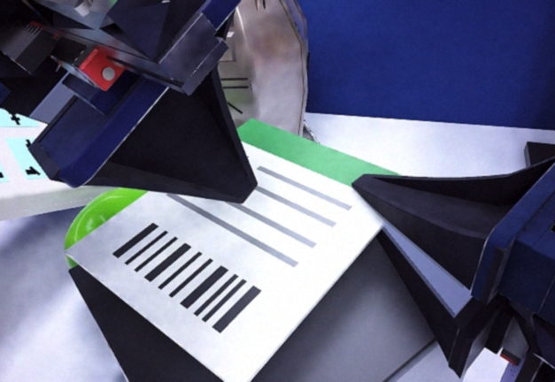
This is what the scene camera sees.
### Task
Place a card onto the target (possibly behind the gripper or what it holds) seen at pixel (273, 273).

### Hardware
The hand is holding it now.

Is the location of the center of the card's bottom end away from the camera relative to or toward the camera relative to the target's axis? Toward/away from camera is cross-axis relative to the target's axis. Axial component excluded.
Away
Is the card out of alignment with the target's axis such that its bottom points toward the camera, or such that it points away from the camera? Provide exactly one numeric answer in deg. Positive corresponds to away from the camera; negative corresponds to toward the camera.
-1
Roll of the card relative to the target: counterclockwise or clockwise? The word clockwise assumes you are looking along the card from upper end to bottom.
Counterclockwise
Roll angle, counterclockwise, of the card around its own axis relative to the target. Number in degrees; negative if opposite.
14
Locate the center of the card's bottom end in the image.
(247, 219)
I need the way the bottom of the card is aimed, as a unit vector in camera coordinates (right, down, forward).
[0.09, 0.76, 0.65]
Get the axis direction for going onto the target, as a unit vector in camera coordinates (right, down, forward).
[0.09, 0.74, 0.66]
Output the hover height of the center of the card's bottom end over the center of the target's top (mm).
27.9 mm
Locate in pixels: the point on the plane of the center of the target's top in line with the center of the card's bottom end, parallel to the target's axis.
(252, 261)
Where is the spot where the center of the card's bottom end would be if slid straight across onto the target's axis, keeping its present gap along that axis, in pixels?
(270, 231)
